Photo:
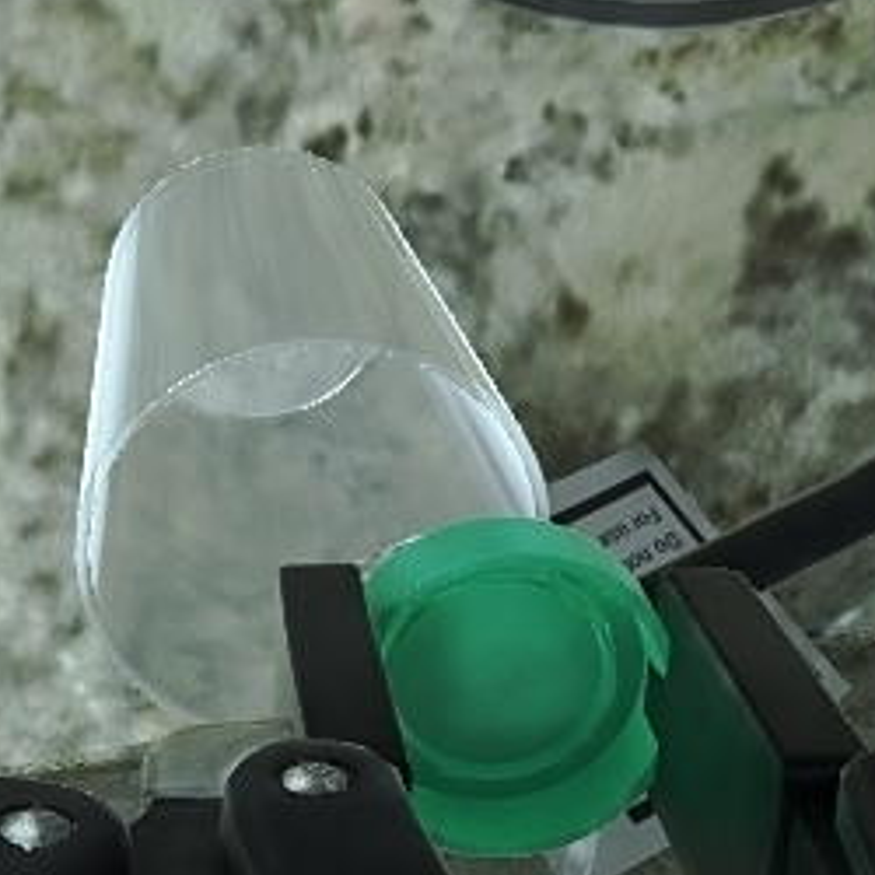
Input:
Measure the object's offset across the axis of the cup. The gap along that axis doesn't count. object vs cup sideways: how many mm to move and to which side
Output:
14.4 mm, left
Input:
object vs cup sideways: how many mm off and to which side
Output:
14.4 mm, right
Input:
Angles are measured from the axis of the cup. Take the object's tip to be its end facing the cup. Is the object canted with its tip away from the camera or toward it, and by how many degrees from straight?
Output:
Tip away from the camera, 8°
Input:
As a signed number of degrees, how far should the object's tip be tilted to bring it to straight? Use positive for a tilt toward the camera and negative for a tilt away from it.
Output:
+8°
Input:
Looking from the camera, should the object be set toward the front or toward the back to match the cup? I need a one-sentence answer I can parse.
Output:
It should be set toward the back.
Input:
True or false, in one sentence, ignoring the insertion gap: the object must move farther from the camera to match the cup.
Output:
True, it must move farther from the camera.
